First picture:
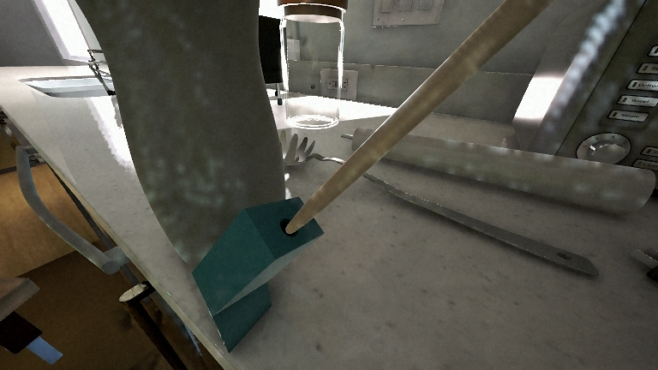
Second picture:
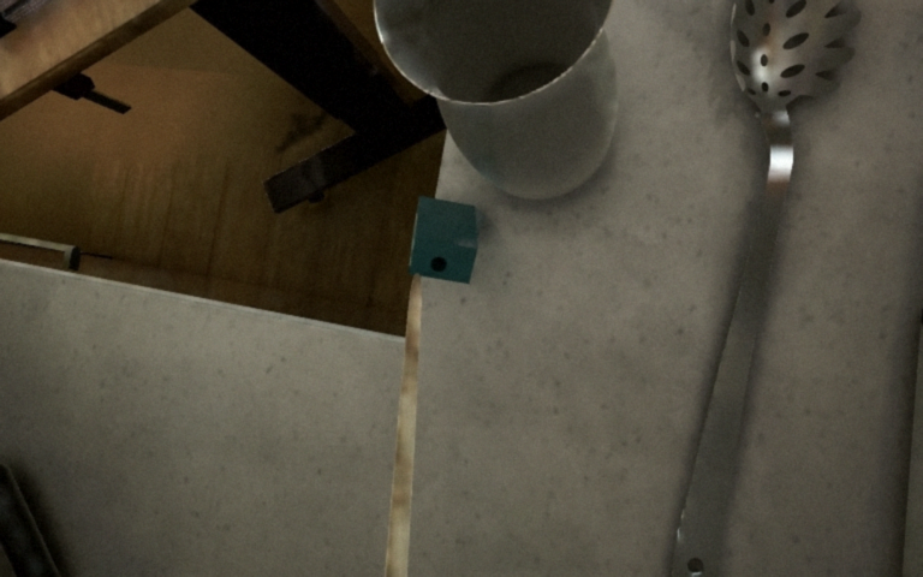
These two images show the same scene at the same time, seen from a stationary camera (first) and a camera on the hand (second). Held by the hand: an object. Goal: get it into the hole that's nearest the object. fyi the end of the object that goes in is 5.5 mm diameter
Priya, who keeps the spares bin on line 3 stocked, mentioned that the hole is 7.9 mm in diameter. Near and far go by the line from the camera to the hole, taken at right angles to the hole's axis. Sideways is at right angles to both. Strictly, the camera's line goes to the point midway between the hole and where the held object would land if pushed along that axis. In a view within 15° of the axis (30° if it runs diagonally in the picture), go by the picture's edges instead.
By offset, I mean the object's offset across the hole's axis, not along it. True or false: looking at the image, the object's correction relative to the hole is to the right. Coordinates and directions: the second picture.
True
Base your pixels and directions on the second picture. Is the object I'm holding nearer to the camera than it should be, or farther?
It's farther than it should be.
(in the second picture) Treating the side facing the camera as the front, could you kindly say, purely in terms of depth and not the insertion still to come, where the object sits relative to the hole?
Behind it
